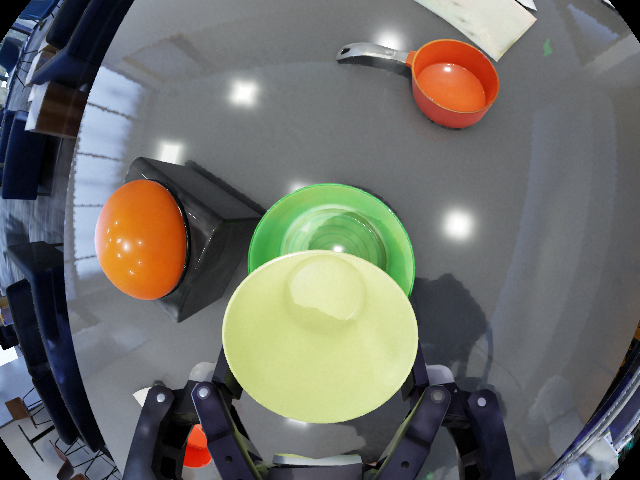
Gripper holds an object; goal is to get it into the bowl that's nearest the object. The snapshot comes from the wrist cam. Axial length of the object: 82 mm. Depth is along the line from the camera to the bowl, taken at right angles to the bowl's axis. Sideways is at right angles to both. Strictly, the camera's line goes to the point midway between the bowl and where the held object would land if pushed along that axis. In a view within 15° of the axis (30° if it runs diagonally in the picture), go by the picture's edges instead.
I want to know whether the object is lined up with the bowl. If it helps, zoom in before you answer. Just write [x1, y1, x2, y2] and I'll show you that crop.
[170, 60, 540, 430]
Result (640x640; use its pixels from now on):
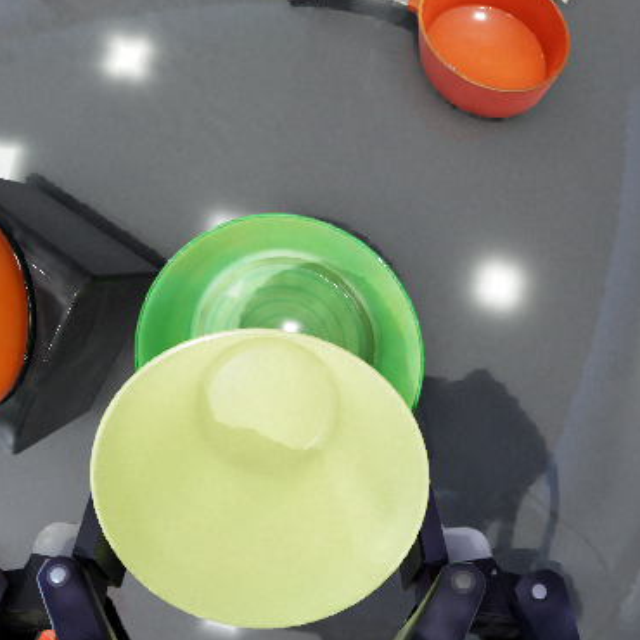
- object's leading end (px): (267, 405)
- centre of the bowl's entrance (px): (273, 364)
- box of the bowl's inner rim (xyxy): [138, 216, 420, 493]
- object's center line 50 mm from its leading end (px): (262, 451)
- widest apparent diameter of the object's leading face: 134 px
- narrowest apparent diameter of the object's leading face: 127 px
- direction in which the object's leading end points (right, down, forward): [0.04, -0.06, 1.00]

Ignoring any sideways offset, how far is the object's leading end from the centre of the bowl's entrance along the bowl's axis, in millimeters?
Hard to tell when looking along the axis: roughly 0 to 17 mm. A side view would settle it.
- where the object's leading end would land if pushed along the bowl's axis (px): (268, 402)

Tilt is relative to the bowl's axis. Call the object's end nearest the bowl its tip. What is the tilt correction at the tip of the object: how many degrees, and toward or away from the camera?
4.8° toward the camera

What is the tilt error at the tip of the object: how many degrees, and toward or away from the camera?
4.8° away from the camera

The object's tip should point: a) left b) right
b

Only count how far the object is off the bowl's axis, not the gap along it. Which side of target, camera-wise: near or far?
Far.

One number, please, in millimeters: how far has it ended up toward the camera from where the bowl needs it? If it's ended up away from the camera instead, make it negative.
-15.2 mm
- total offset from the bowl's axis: 16.2 mm
